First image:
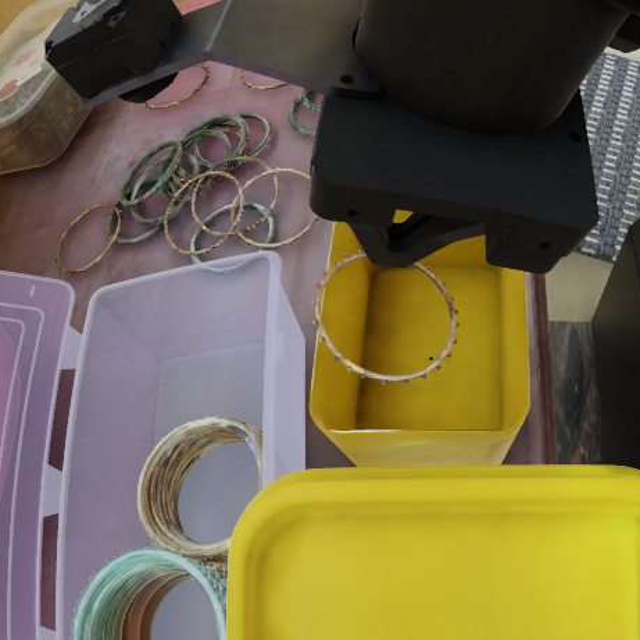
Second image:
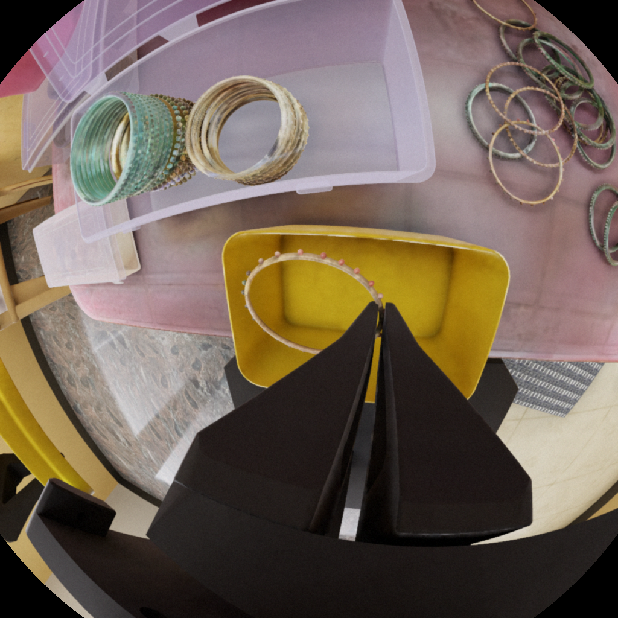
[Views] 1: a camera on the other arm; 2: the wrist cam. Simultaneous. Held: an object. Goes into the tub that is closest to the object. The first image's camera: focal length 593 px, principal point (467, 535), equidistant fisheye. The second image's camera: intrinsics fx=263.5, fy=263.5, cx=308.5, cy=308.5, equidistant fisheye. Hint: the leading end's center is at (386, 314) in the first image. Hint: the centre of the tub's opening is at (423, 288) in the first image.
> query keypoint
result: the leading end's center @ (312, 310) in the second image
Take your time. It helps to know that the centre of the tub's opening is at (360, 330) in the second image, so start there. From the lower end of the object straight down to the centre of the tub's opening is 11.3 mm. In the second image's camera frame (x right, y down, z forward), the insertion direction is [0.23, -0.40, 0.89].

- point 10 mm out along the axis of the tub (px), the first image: (422, 274)
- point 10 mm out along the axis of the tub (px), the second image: (359, 342)
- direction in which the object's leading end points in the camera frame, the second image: [0.25, -0.72, 0.64]
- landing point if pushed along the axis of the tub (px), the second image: (318, 299)
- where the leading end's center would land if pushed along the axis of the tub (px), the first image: (389, 329)

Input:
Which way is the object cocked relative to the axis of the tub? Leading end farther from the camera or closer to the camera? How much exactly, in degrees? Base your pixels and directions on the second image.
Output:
24° closer

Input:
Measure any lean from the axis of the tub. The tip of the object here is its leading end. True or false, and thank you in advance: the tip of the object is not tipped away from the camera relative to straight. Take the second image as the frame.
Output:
True

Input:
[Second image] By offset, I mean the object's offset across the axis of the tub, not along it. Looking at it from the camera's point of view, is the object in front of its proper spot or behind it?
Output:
front

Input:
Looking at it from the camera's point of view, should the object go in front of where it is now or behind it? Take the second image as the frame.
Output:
behind

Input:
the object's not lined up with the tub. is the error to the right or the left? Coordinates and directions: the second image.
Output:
to the left

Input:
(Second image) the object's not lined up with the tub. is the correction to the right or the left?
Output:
to the right

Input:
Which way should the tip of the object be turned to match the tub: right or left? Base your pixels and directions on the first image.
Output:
Right

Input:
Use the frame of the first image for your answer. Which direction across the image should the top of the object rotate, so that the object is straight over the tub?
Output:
Left

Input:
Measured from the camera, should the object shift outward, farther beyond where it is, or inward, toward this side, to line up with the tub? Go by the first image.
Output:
Outward

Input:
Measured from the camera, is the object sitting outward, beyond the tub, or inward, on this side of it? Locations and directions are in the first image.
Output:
Inward

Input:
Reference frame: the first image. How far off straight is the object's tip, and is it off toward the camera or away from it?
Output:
7°, away from the camera

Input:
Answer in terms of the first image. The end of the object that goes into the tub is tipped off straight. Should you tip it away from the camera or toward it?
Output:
toward
